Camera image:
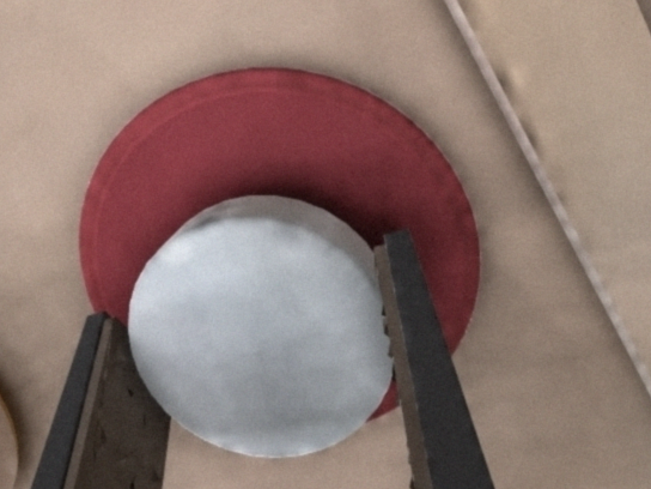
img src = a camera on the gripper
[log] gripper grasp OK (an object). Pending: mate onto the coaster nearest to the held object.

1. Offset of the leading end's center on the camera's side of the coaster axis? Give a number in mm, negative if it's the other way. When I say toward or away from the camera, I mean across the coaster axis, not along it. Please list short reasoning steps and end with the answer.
Leading end at (269, 311), coaster at (268, 278)
Gap along the axis ≈ 11.3 mm
Pushed straight on, it lands at (276, 286)
Its miss has a component of 5.1 px away from the camera
Scale that way ≈ 3.98 px/mm
Offset = 5.1 / 3.98 = 1.3 mm
Answer: -1.3
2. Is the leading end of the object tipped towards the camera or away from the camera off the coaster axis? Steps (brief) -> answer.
Leading end at (269, 311)
10 mm back along its center line: (260, 334)
If it were straight, that would be at (262, 337)
The difference has a component of 2.1 px towards the camera
At about 4.44 px/mm, that's 2.1 / 4.44 = 0.5 mm
Its back end leans asin(0.5 / 10) = 3° that way, so its leading end points away from the camera
Answer: away
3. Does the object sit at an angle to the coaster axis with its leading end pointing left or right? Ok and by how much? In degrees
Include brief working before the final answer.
Leading end at (269, 311)
10 mm back along its center line: (260, 334)
If it were straight, that would be at (262, 337)
The difference has a component of 2.2 px left
At about 5.29 px/mm, that's 2.2 / 5.29 = 0.4 mm
Its back end leans asin(0.4 / 10) = 2° that way, so its leading end points right
Answer: 2° right
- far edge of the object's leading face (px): (240, 405)
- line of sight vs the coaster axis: 28°
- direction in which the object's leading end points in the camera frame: [0.19, -0.36, 0.91]
